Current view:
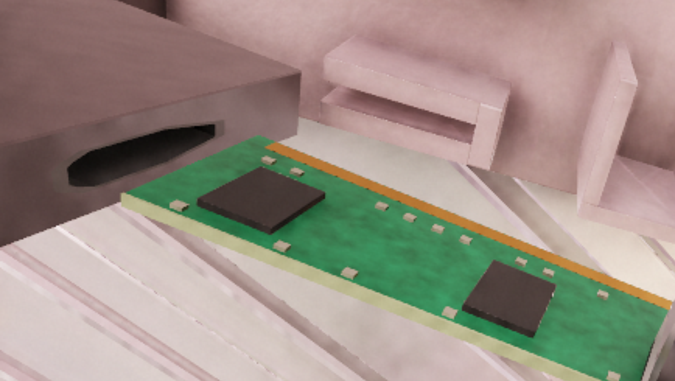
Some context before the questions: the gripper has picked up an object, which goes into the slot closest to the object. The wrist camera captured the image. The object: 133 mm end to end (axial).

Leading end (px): (198, 165)
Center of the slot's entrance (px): (150, 150)
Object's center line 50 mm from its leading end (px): (568, 313)
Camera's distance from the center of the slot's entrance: 12.3 cm
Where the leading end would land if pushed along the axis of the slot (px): (67, 114)

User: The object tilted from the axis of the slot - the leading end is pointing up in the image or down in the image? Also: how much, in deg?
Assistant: Up, 1 deg

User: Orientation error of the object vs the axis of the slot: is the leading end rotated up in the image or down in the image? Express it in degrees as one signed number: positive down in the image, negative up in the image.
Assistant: -1

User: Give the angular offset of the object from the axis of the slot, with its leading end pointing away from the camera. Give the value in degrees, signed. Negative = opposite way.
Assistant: -5

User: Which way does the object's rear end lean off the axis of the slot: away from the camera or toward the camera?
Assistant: Away

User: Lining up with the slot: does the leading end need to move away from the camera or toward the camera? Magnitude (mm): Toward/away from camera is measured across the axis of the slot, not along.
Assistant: Away, 15.3 mm
